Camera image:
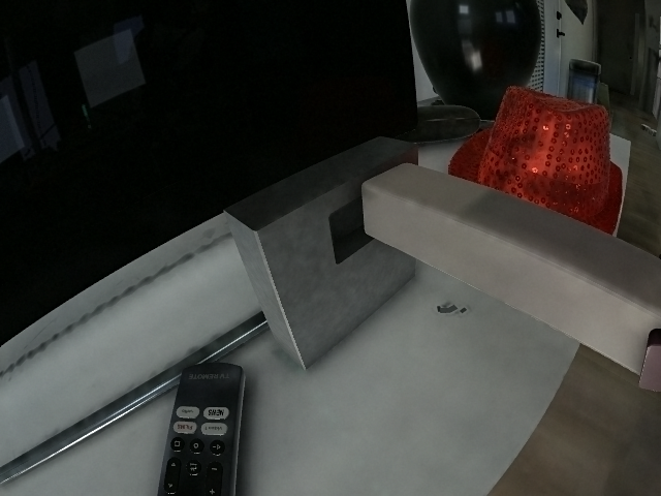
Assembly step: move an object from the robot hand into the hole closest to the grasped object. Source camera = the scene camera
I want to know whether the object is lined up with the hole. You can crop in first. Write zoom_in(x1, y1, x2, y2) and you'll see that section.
zoom_in(271, 80, 661, 470)
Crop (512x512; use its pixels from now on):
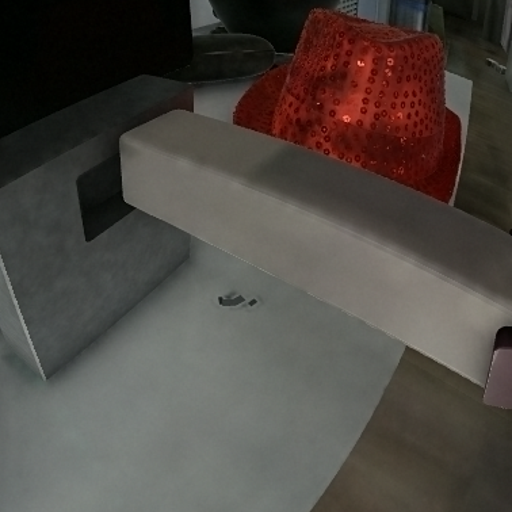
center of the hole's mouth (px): (117, 188)
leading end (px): (149, 152)
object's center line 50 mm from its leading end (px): (272, 201)
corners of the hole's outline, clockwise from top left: (75, 177), (148, 135), (151, 197), (86, 244)
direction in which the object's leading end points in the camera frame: [-0.65, -0.38, 0.66]
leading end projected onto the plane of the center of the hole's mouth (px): (144, 150)
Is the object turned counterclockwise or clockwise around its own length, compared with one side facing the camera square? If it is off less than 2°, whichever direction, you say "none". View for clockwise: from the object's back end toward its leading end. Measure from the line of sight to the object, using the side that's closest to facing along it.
counterclockwise
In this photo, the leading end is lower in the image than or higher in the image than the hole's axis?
higher
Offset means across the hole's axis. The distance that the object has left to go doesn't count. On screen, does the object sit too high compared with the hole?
Yes
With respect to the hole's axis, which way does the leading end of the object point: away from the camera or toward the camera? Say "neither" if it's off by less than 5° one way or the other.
neither
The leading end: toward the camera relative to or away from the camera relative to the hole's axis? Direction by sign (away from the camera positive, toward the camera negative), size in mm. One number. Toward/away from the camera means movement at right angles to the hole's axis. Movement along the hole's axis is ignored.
6.3
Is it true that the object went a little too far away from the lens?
Yes
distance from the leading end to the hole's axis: 17.6 mm
